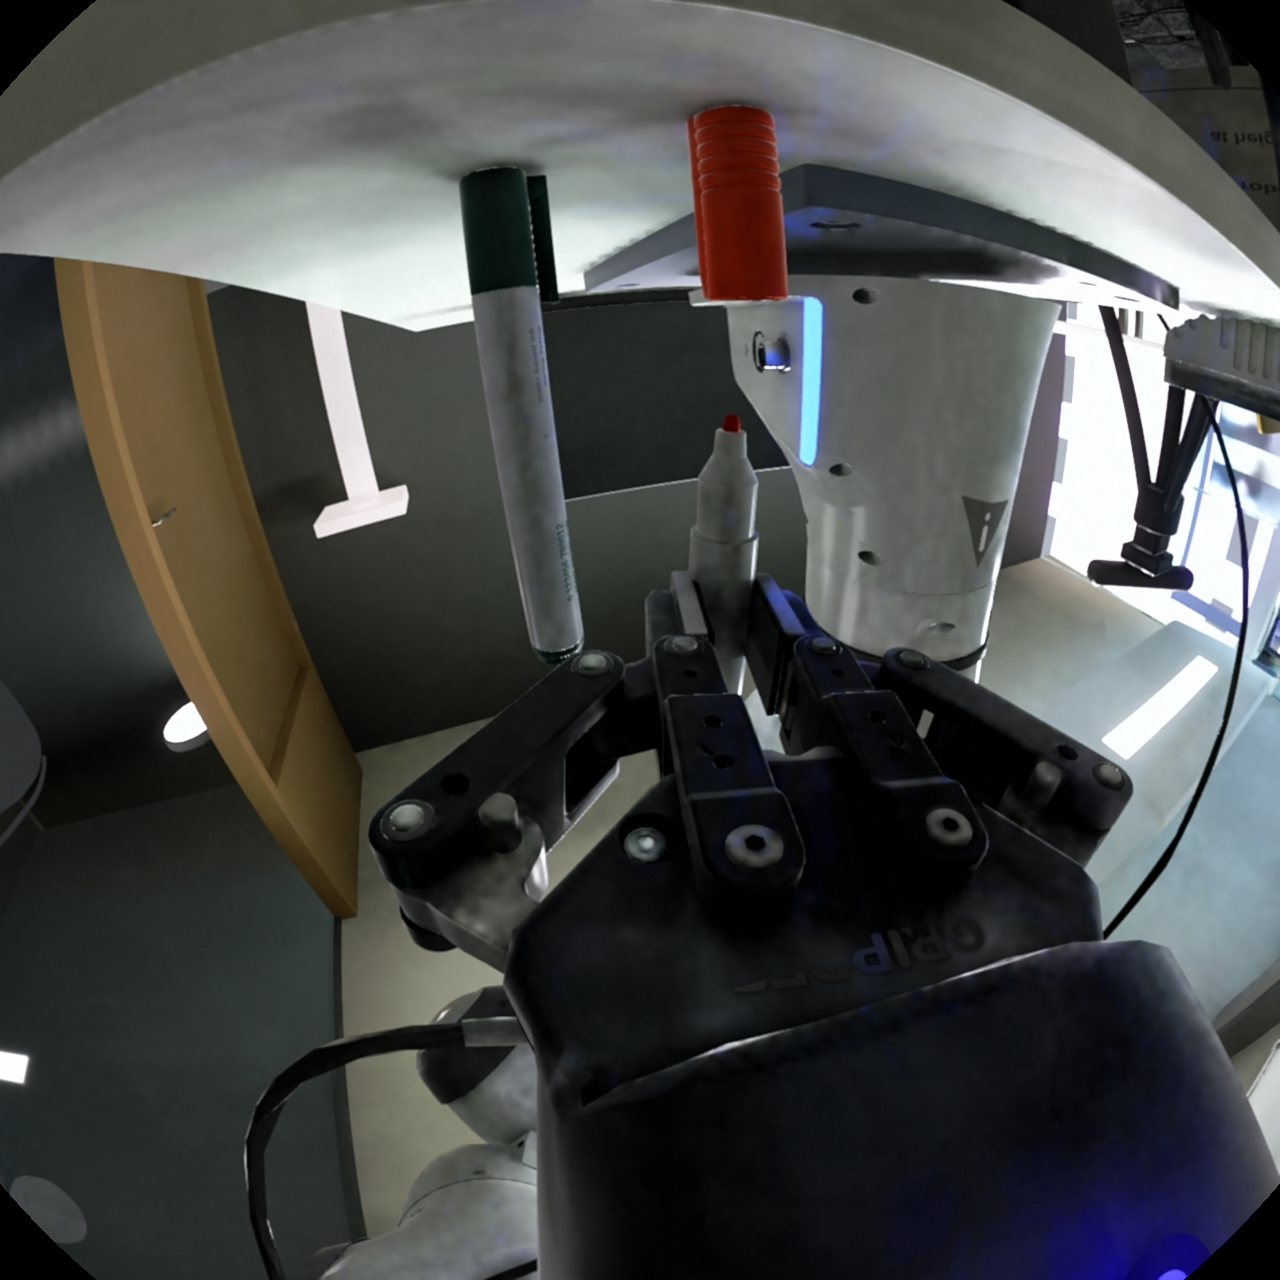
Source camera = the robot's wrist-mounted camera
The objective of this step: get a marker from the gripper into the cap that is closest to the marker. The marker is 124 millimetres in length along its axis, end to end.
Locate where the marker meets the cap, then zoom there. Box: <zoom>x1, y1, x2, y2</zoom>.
<zoom>590, 260, 920, 590</zoom>
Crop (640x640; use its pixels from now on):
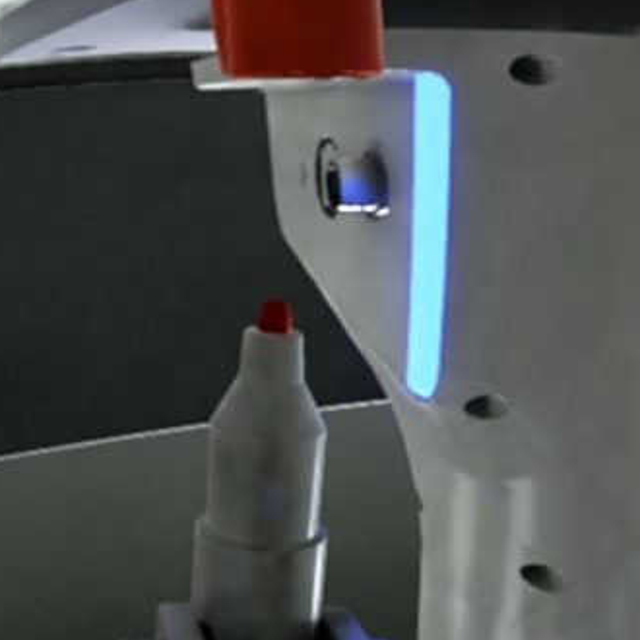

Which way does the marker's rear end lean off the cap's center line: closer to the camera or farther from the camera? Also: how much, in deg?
0°

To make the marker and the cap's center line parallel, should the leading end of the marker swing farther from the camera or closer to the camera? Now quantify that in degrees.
0°

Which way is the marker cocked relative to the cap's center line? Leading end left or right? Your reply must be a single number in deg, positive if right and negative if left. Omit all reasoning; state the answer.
+6

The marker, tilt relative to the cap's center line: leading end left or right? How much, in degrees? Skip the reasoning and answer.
6° right

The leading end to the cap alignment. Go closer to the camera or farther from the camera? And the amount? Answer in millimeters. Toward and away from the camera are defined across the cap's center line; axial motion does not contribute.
Hard to tell from this view: somewhere between 21 mm closer and 2 mm farther. A closer look or another angle would help.
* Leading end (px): (275,299)
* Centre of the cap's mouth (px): (305,74)
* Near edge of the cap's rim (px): (307,72)
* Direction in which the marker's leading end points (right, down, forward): [0.00, -0.84, -0.54]
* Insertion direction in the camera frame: [-0.10, -0.85, -0.52]
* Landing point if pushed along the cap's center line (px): (260,79)
